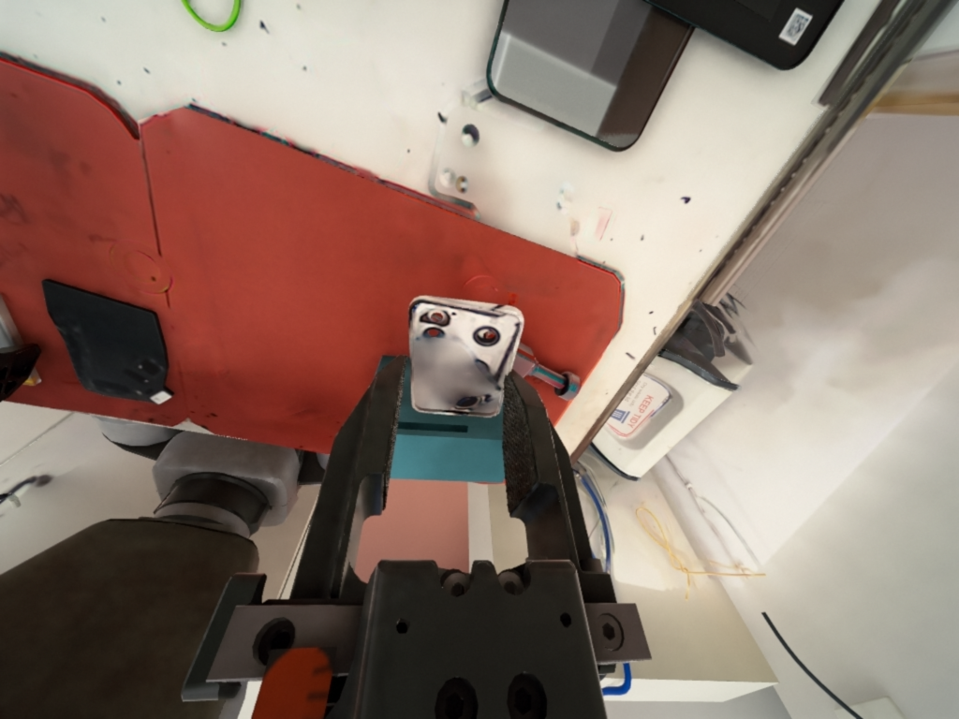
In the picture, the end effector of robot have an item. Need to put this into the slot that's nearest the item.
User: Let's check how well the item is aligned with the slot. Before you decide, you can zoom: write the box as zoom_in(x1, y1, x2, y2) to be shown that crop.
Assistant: zoom_in(300, 240, 580, 520)
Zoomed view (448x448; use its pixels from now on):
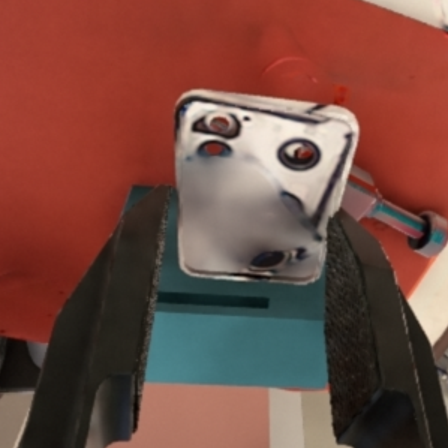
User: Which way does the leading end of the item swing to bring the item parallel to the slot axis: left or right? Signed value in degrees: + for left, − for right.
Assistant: 0
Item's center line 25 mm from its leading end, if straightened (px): (257, 207)
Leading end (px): (249, 277)
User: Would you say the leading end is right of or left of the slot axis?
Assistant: Right
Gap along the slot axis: 14.3 mm
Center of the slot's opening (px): (202, 299)
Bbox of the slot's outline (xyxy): [131, 289, 270, 309]
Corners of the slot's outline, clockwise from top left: (135, 289), (269, 297), (270, 309), (131, 301)
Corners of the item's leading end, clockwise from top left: (188, 268), (310, 277), (310, 285), (186, 276)
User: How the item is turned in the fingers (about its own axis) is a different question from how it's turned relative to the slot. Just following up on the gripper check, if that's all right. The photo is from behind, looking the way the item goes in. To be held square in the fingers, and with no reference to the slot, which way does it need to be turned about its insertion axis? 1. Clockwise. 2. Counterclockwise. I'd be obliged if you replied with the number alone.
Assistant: 2
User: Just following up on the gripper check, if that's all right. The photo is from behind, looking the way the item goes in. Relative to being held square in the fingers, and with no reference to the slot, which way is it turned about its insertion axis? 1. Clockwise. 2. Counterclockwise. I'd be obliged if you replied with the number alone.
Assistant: 1
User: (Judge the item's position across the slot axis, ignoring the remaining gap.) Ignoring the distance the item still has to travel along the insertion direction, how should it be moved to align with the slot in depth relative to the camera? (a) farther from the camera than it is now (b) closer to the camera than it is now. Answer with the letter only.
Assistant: a
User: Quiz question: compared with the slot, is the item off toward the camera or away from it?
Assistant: Toward it
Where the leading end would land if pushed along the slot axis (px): (245, 311)
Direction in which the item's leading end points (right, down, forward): [-0.13, 0.69, 0.71]
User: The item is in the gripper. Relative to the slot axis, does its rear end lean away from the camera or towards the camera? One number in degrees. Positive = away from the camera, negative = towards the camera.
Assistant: -12
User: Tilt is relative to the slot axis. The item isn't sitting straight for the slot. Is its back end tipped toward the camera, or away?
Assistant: Toward
